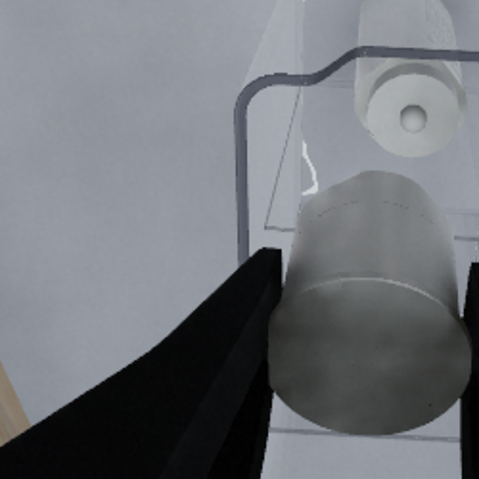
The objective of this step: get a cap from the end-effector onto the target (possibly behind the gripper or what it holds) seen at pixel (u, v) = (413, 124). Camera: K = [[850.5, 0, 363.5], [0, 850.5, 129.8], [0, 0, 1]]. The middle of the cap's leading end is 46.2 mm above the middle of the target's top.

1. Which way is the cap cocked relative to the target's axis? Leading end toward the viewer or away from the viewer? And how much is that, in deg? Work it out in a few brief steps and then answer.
Leading end at (374, 237)
20 mm back along its center line: (368, 328)
If it were straight, that would be at (371, 322)
The difference has a component of 6.1 px away from the viewer
At about 6.03 px/mm, that's 6.1 / 6.03 = 1.0 mm
Its rear end leans asin(1.0 / 20) = 3° that way, so its leading end points toward the viewer
Answer: 3° toward
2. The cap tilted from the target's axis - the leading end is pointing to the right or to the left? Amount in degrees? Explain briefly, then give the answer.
Leading end at (374, 237)
20 mm back along its center line: (368, 328)
If it were straight, that would be at (371, 322)
The difference has a component of 3.1 px to the left
At about 7.59 px/mm, that's 3.1 / 7.59 = 0.4 mm
Its rear end leans asin(0.4 / 20) = 1° that way, so its leading end points to the right
Answer: 1° right
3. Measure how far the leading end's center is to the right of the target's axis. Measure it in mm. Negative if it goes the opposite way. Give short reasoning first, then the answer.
Leading end at (374, 237), target at (413, 124)
Gap along the axis ≈ 46.2 mm
Pushed straight on, it lands at (379, 109)
Its miss has a component of 34.1 px to the left
Scale that way ≈ 4.96 px/mm
Offset = 34.1 / 4.96 = 6.9 mm
Answer: -6.9
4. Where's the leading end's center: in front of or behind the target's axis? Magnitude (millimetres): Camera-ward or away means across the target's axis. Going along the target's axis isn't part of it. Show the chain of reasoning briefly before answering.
Leading end at (374, 237), target at (413, 124)
Gap along the axis ≈ 46.2 mm
Pushed straight on, it lands at (379, 109)
Its miss has a component of 15.2 px toward the viewer
Scale that way ≈ 4.47 px/mm
Offset = 15.2 / 4.47 = 3.4 mm
Answer: 3.4 mm in front
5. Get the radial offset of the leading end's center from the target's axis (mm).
7.7
